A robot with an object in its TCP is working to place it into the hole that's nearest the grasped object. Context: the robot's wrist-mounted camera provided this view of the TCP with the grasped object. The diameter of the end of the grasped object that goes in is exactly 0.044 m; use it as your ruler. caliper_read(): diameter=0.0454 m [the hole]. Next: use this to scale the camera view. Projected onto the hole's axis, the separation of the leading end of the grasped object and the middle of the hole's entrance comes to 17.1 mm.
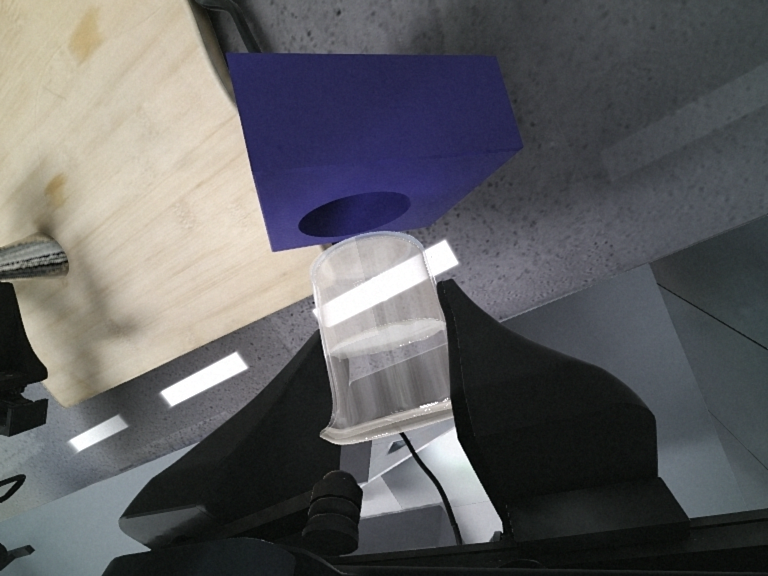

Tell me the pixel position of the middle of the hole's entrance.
(355, 217)
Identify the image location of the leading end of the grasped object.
(366, 256)
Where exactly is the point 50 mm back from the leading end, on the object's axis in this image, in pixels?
(400, 389)
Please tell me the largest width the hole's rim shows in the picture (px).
115 px
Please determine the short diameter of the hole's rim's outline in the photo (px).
38 px
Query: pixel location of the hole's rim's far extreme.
(359, 232)
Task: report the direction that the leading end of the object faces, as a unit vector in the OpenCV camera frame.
[-0.24, -0.91, 0.33]
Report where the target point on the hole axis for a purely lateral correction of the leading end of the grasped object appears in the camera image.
(365, 258)
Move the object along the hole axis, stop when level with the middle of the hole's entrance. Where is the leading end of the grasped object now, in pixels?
(355, 214)
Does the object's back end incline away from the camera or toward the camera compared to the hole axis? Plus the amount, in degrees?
Toward, 14°
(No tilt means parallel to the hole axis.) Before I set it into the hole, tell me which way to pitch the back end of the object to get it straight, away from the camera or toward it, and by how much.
Away from the camera by 14°
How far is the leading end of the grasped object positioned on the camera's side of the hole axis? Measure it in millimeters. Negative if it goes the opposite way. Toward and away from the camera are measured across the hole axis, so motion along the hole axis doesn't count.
4
